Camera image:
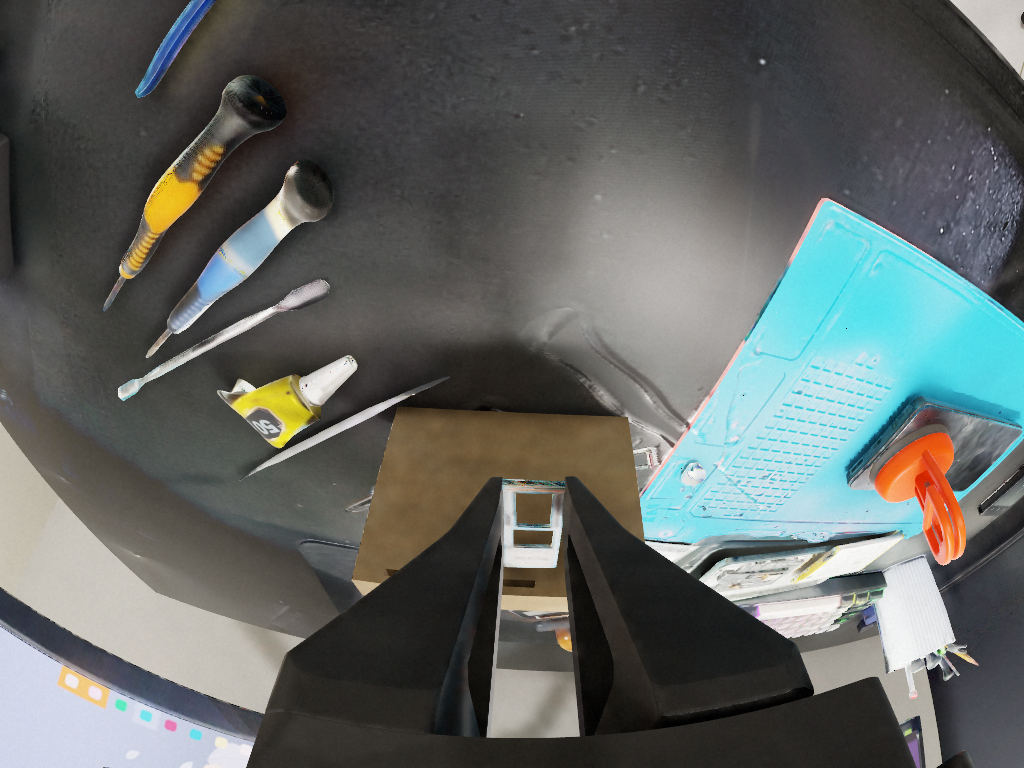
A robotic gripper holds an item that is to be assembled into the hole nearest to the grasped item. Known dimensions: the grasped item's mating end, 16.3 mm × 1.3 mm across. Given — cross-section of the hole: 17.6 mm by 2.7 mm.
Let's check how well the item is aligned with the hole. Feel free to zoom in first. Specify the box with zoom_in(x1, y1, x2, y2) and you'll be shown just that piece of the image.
zoom_in(460, 460, 610, 610)
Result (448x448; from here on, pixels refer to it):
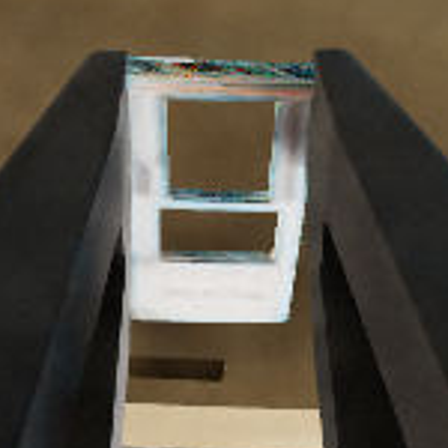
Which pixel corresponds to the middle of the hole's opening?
[145, 367]
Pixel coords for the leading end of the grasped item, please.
[207, 318]
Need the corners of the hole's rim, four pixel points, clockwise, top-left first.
[67, 351], [225, 360], [224, 381], [65, 373]
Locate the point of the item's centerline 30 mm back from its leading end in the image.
[224, 127]
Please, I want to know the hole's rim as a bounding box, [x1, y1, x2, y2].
[65, 351, 225, 381]
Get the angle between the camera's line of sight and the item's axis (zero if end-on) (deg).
33.3 degrees
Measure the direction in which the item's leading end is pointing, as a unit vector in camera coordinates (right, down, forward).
[-0.02, 0.82, 0.57]
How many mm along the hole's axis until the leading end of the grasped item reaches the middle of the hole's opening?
16.5 mm
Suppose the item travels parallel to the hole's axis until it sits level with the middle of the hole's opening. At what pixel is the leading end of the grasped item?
[201, 375]
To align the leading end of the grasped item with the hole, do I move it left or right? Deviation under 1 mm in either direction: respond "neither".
Left
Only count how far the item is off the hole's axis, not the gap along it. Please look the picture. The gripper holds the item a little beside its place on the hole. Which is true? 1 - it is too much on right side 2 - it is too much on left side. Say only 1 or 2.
1
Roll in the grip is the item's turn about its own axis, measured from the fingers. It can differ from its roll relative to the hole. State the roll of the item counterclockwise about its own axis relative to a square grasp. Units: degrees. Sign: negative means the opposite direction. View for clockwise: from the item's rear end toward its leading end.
-1.4
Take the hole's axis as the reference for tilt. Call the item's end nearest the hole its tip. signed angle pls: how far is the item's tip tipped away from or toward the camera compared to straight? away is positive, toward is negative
-9.6°
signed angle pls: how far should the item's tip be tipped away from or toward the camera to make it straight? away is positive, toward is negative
+9.6°
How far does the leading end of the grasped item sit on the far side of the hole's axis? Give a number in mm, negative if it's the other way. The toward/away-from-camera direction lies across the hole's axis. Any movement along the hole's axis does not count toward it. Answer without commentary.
-0.6
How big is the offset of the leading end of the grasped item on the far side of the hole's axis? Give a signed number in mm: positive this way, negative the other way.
-0.6
